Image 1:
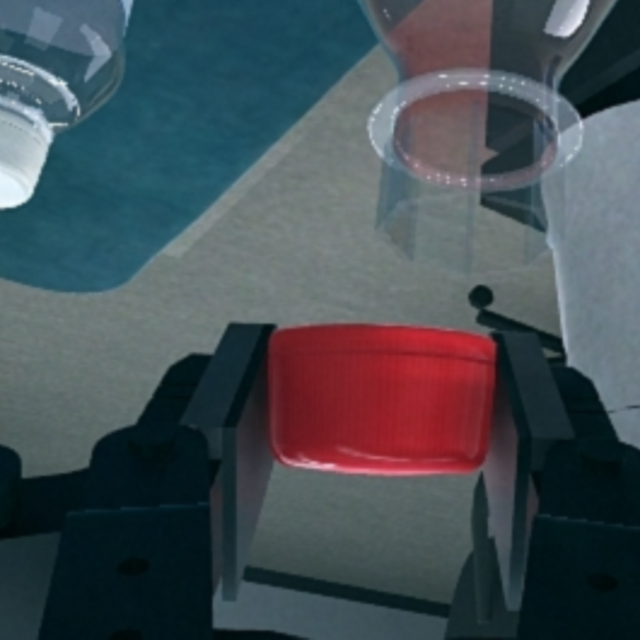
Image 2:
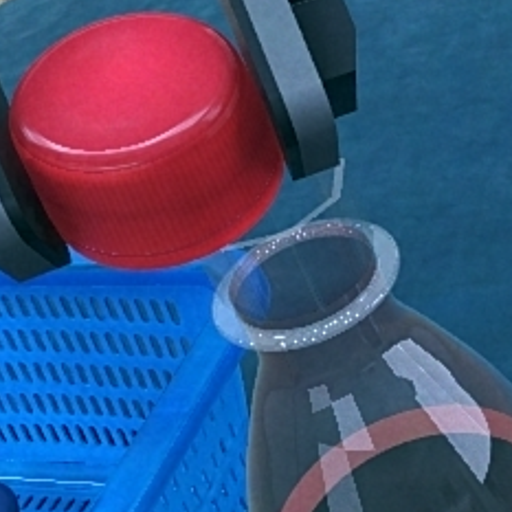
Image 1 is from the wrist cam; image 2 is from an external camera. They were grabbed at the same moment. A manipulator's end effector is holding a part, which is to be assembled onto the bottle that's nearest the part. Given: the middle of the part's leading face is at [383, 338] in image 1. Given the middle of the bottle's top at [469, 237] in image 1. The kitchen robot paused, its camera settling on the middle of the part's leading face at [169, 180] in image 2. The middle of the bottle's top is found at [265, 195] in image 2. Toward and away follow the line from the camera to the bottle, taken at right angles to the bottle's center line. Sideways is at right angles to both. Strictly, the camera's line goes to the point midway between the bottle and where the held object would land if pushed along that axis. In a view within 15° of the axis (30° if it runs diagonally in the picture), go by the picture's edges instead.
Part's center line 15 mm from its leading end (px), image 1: [378, 448]
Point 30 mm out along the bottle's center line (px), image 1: [457, 449]
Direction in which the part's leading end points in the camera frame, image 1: [0.03, -0.96, 0.27]
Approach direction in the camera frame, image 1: [0.08, -0.86, 0.51]
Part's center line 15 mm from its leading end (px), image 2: [129, 98]
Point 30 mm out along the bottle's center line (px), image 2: [180, 13]
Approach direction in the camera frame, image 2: [0.22, 0.71, 0.67]
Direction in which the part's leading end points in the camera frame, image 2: [0.07, 0.55, 0.83]
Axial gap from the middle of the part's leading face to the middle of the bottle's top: 13 mm
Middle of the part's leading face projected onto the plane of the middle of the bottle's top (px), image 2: [207, 252]
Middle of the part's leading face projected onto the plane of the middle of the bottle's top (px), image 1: [391, 258]
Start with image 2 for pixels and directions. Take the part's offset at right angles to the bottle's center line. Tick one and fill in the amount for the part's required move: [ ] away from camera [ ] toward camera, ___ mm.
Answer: Away from camera, 8 mm
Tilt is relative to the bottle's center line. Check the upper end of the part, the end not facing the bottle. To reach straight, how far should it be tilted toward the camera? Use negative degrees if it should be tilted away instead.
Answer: -15°
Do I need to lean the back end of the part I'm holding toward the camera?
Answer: No.
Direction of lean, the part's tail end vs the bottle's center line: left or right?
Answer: Right
